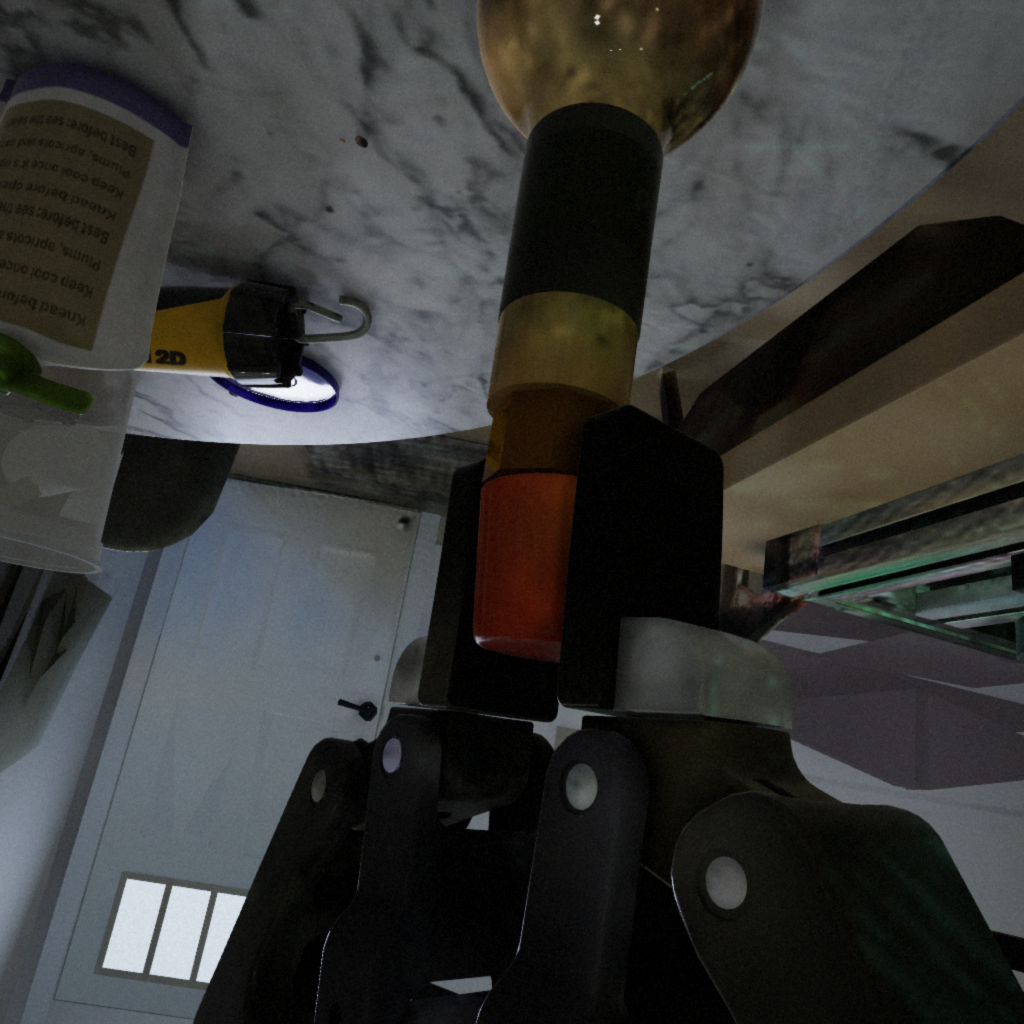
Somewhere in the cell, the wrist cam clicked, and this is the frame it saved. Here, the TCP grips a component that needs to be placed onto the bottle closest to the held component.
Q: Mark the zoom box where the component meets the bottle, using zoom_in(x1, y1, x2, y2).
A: zoom_in(410, 420, 680, 690)
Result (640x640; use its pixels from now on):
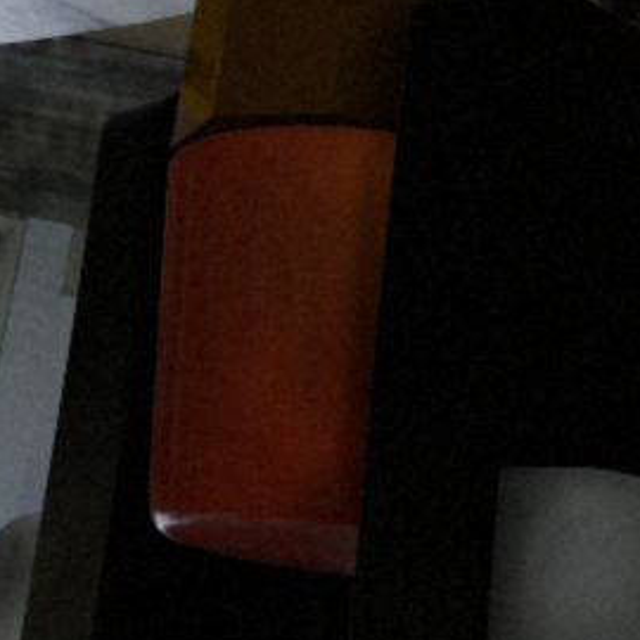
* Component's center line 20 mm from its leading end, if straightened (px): (317, 524)
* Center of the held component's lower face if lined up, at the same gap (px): (328, 181)
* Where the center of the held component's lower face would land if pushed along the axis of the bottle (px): (365, 180)
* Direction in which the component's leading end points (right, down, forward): [0.13, -0.95, 0.29]
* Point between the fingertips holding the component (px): (411, 94)
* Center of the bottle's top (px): (330, 170)
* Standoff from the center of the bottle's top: 0.7 mm
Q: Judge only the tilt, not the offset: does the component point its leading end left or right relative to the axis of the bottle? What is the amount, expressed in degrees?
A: Left, 1°
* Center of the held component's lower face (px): (363, 191)
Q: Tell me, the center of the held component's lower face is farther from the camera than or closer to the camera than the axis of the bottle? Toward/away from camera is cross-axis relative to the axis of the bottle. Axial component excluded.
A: Farther
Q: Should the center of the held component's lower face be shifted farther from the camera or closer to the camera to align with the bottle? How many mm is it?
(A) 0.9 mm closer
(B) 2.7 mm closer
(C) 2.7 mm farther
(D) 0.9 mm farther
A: A
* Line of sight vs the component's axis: 72°
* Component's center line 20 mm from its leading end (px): (324, 525)
